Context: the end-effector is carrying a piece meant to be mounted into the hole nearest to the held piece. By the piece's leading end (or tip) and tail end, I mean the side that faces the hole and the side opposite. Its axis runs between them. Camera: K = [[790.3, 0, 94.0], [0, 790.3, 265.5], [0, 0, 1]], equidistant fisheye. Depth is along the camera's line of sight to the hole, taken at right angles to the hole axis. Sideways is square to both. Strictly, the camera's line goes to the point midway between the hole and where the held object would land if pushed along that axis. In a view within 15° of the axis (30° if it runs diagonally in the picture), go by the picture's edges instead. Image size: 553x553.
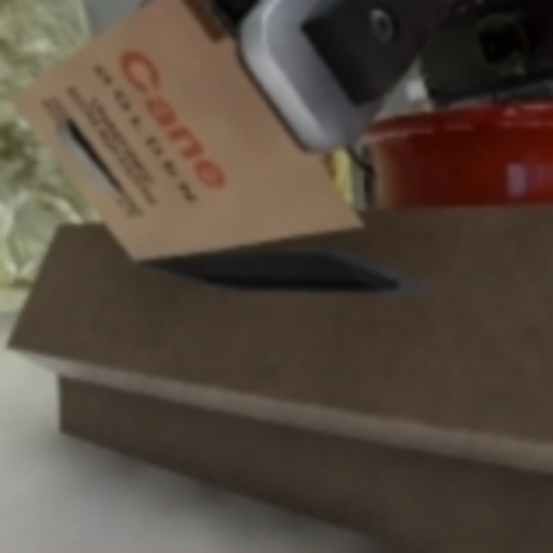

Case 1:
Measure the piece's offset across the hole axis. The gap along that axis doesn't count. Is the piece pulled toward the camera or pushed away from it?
pulled
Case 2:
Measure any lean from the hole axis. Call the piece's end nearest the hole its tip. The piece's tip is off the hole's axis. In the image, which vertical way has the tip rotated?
Down
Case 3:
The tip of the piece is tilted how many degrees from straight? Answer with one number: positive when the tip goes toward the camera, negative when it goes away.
+18°
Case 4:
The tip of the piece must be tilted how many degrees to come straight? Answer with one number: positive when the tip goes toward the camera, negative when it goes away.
-18°
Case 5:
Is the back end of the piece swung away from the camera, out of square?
Yes
